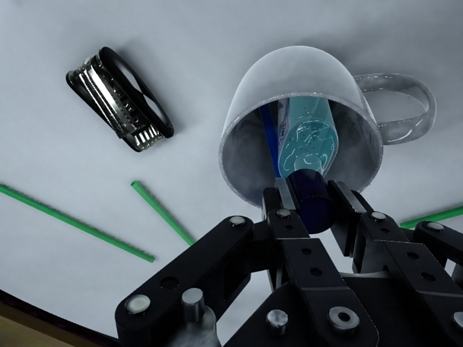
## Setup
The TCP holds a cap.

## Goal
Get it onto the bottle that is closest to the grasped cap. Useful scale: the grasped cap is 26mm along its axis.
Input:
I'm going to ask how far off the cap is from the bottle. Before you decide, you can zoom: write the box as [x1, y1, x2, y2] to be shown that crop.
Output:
[240, 120, 370, 250]
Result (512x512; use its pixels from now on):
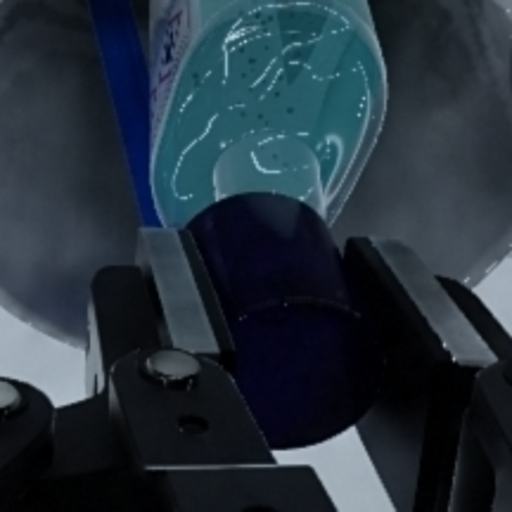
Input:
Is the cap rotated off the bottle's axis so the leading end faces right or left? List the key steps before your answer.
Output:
Leading end at (251, 260)
20 mm back along its center line: (279, 348)
If it were straight, that would be at (261, 370)
The difference has a component of 19.9 px right
At about 8.22 px/mm, that's 19.9 / 8.22 = 2.4 mm
Its rear end leans asin(2.4 / 20) = 7° that way, so its leading end points left
Answer: Left
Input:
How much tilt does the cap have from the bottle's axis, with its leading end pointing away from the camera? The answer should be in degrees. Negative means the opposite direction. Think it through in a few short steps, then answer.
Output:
If it were straight, the cap would be seen about 44° from end-on
It's seen about 35° from end-on
Its rear end leans 44 - 35 = 9° toward the camera, so its leading end points away from the camera
Answer: +9
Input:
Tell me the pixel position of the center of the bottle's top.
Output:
(268, 175)
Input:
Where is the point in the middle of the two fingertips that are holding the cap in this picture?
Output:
(254, 308)
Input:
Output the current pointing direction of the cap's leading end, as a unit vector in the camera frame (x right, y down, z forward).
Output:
[0.03, -0.51, 0.86]
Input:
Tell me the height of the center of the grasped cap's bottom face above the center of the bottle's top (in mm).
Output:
17.3 mm
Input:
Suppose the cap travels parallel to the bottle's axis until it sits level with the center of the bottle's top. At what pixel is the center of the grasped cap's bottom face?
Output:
(244, 179)
